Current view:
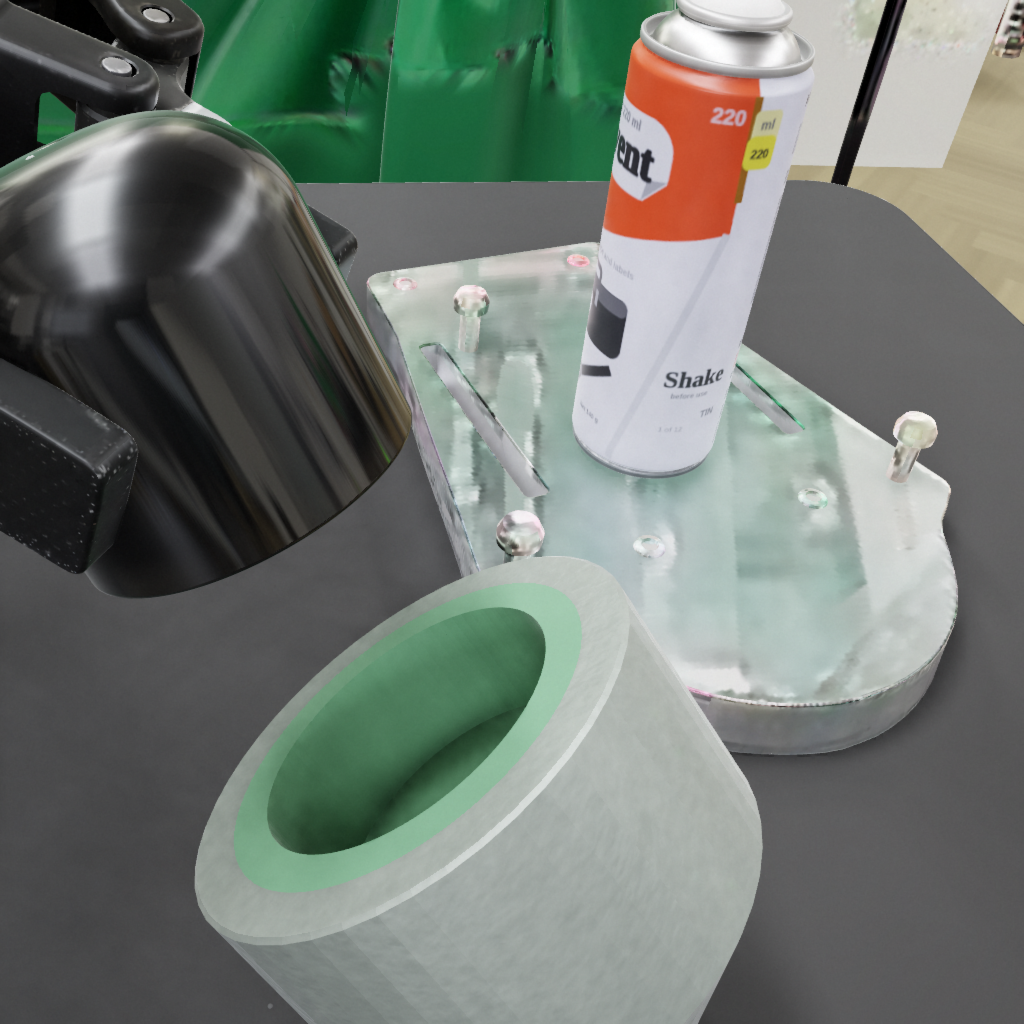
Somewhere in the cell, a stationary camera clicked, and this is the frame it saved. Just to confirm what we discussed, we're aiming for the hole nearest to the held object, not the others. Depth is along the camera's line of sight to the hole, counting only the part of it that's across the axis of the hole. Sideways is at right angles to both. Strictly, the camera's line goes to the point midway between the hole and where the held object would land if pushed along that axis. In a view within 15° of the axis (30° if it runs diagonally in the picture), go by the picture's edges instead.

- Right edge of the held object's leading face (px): (399, 396)
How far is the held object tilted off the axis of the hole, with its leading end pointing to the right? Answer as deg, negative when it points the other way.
-6
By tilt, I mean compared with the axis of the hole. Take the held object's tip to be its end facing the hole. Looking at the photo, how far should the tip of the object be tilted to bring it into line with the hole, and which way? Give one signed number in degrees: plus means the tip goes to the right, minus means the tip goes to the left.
6°
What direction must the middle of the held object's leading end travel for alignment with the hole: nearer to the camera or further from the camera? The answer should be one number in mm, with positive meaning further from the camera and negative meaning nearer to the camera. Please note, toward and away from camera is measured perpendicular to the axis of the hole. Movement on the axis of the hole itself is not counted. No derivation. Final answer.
6.4
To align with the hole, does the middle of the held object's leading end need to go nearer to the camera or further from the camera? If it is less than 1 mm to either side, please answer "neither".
Further
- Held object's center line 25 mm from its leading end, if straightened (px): (144, 346)
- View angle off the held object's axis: 69 deg
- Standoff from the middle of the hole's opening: 50.1 mm
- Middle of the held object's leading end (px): (251, 483)
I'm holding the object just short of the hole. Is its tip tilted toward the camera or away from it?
Away from the camera.
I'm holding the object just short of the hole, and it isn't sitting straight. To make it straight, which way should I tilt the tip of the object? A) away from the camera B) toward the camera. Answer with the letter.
B
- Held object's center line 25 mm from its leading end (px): (165, 339)
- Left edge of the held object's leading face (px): (90, 578)
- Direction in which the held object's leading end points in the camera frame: [0.36, 0.79, 0.49]
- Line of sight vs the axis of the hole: 64 deg
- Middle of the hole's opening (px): (403, 719)
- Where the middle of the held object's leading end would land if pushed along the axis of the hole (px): (433, 716)
